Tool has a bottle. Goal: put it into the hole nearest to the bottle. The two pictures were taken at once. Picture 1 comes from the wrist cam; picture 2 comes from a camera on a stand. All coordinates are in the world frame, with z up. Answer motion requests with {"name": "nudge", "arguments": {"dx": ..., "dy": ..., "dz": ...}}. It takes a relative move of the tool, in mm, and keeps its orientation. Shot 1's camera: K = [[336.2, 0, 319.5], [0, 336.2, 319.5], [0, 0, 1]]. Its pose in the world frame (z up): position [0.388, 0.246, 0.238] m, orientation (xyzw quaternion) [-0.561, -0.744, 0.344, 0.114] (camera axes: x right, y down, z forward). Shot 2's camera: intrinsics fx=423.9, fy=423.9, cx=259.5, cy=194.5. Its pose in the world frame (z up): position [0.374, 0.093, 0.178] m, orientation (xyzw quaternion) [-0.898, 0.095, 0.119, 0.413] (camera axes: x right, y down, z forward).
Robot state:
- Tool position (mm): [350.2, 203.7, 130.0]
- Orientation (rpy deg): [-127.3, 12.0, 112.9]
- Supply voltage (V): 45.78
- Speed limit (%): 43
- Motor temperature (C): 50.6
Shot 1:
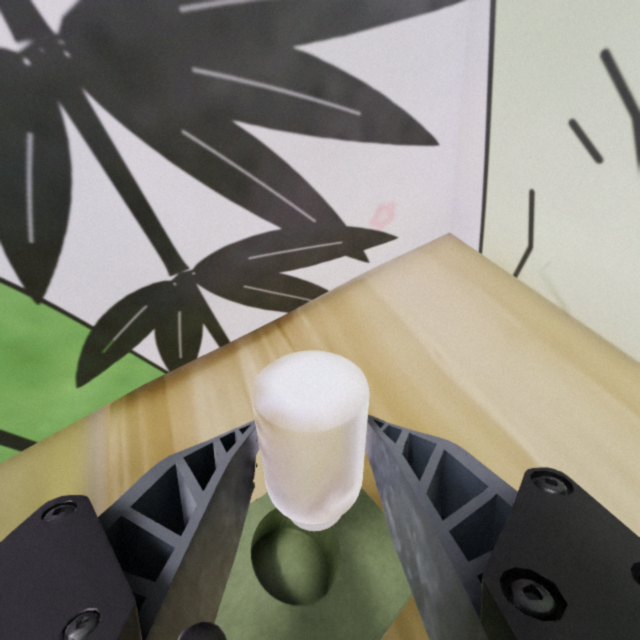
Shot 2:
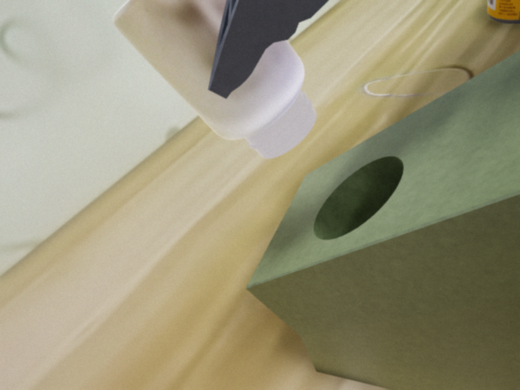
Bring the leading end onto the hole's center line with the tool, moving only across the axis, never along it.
{"name": "nudge", "arguments": {"dx": 1.3, "dy": 0.7, "dz": 0.4}}
